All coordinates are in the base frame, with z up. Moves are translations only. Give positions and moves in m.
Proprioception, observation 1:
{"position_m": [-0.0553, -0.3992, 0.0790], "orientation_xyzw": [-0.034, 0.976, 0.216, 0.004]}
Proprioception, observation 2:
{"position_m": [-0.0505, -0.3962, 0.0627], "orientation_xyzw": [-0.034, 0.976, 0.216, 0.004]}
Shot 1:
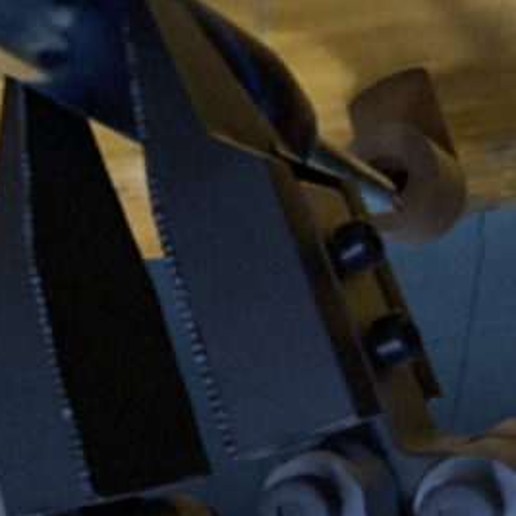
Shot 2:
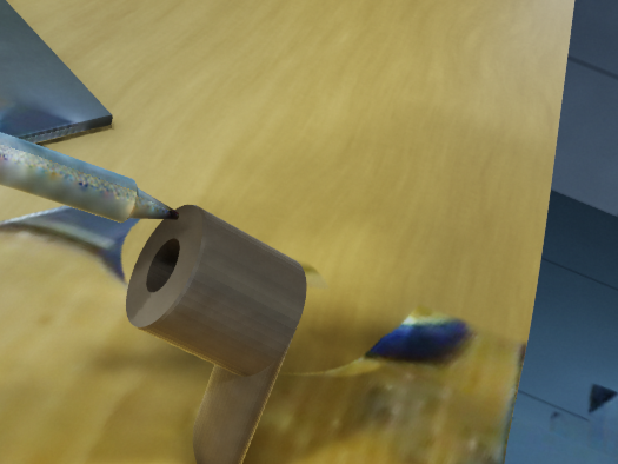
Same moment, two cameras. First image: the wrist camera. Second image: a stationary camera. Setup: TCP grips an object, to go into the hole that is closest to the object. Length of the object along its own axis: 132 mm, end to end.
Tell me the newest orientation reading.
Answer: [-0.034, 0.976, 0.216, 0.004]
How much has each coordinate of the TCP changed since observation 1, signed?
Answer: [0.0048, 0.0030, -0.0163]
